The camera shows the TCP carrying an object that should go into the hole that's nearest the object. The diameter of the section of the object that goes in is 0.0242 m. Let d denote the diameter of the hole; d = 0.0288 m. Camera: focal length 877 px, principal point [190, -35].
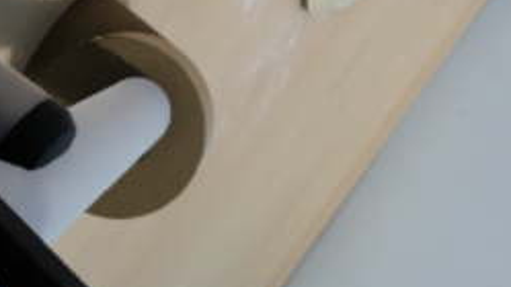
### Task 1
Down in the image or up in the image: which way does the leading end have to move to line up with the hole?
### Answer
Down
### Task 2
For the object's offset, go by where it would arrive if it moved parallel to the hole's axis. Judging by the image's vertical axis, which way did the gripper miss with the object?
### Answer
Up
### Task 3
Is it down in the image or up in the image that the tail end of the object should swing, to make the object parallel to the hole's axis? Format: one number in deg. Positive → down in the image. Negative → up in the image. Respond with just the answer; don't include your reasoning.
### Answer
1
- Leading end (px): [137, 111]
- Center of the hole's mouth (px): [115, 128]
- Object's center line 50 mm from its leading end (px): [101, 137]
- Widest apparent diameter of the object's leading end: 69 px
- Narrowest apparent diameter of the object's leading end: 67 px
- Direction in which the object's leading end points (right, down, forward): [0.15, 0.01, 0.99]
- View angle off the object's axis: 15°
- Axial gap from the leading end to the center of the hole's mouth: 2.9 mm
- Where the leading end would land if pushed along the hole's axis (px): [138, 110]
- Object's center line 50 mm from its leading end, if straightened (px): [100, 140]
